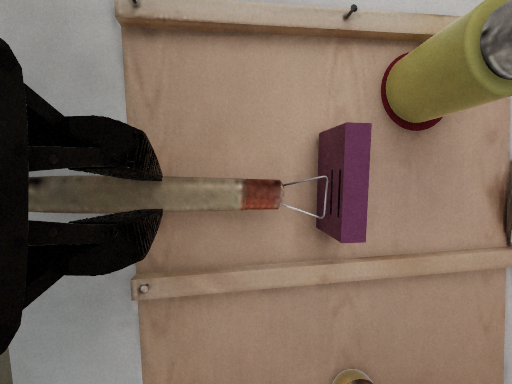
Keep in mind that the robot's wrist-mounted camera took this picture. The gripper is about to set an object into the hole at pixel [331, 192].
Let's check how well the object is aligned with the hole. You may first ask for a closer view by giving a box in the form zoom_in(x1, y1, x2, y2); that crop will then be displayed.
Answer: zoom_in(160, 120, 390, 350)
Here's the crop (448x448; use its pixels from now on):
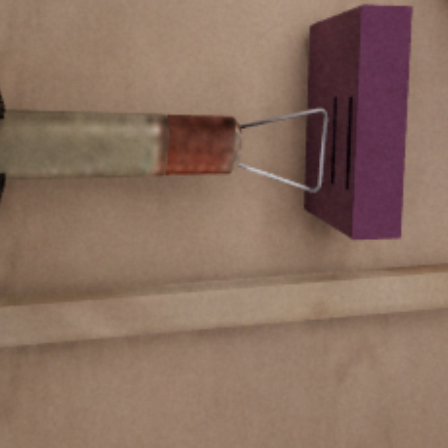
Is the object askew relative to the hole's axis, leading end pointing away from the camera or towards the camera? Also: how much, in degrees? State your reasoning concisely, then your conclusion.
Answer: If it were straight, the object would be seen about 66° from end-on
It's seen about 54° from end-on
Its back end leans 66 - 54 = 12° towards the camera, so its leading end points away from the camera
=> 12 deg away
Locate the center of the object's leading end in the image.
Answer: [324, 150]
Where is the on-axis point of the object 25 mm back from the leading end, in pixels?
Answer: [282, 151]
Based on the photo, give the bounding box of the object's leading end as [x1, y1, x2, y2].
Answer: [320, 111, 328, 189]
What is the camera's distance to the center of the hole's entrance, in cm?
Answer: 25.2 cm
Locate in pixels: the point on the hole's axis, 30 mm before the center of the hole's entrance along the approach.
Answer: [277, 140]
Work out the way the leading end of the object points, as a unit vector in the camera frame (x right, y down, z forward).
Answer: [0.94, 0.00, 0.34]
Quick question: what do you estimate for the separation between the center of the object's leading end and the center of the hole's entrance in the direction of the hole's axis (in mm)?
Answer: 3.5
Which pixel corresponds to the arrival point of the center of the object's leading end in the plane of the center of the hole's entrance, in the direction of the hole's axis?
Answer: [330, 150]
